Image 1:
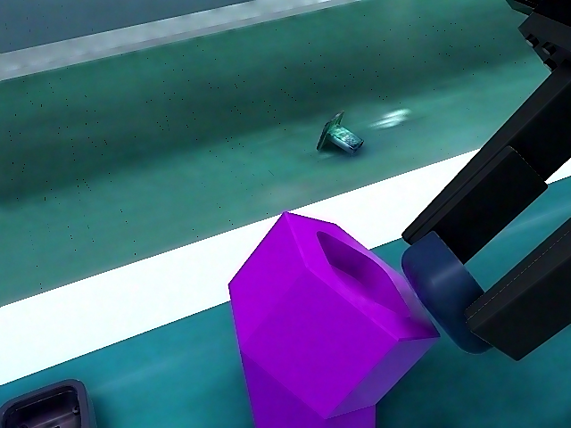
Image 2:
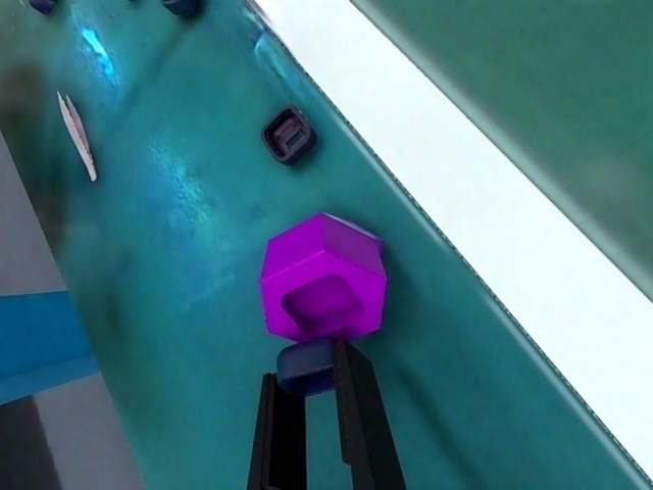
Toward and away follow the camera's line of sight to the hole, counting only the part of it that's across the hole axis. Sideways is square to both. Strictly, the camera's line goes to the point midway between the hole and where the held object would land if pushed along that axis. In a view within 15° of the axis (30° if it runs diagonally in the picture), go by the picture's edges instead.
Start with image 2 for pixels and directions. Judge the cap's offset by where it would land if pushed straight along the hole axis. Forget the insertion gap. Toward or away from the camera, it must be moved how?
Toward the camera
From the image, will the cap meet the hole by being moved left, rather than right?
No
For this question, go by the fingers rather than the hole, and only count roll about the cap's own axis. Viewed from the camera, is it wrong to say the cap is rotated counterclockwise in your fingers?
Yes
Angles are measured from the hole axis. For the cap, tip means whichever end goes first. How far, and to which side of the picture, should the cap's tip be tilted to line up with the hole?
8° to the right
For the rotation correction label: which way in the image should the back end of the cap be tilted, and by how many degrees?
Left, 8°
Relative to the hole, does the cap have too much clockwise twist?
Yes.
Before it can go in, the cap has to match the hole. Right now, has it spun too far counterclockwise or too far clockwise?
clockwise
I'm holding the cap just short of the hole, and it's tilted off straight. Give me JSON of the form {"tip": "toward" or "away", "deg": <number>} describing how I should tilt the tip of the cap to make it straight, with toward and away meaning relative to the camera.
{"tip": "away", "deg": 14}
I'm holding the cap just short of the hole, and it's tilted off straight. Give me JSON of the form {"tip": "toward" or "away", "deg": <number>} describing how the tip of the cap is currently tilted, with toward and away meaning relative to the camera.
{"tip": "toward", "deg": 14}
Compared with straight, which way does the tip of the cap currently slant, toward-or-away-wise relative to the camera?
Toward the camera
